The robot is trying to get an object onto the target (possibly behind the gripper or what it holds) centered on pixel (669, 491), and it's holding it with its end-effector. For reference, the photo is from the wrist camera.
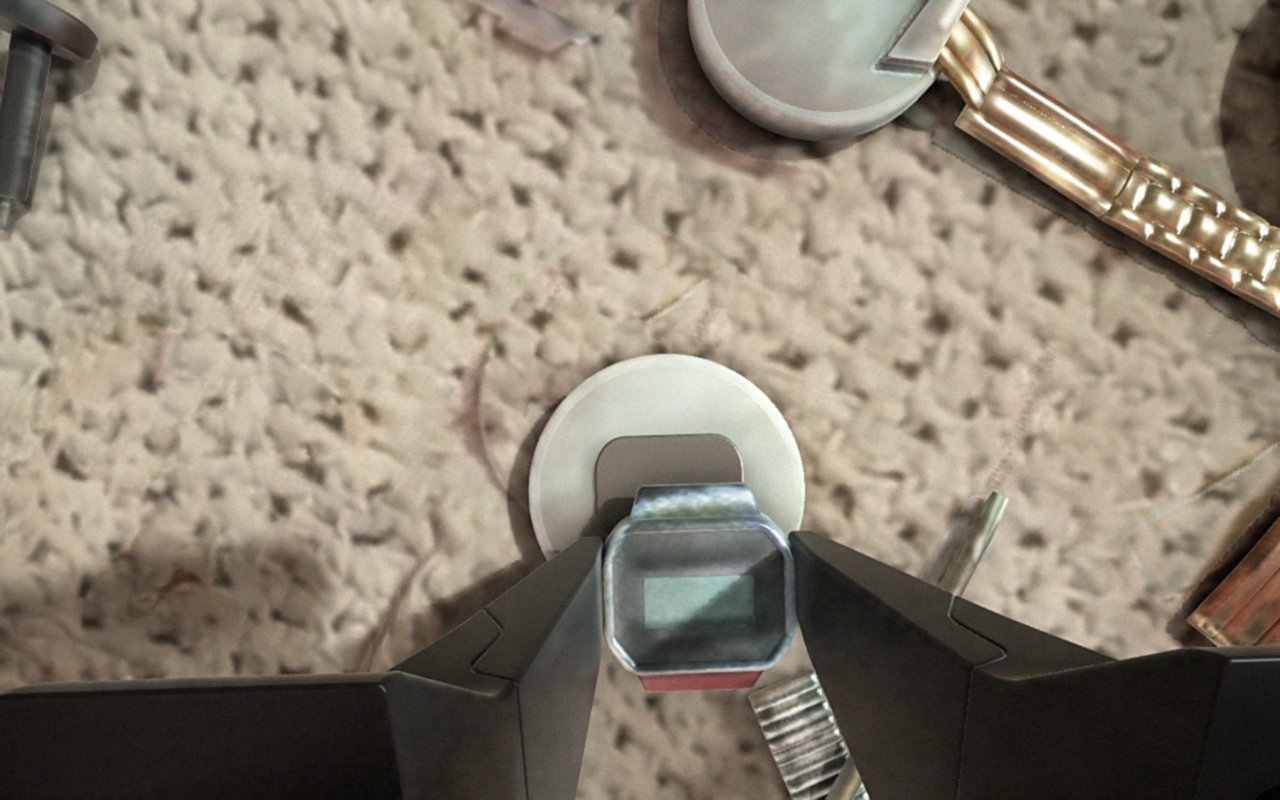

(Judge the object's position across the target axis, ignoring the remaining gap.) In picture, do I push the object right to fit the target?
No
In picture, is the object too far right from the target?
Yes
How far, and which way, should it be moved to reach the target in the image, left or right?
4.4 mm left
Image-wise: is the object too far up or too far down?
Too far down
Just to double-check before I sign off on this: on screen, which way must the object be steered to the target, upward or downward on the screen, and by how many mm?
Upward, 16.3 mm
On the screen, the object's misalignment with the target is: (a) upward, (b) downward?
(b) downward
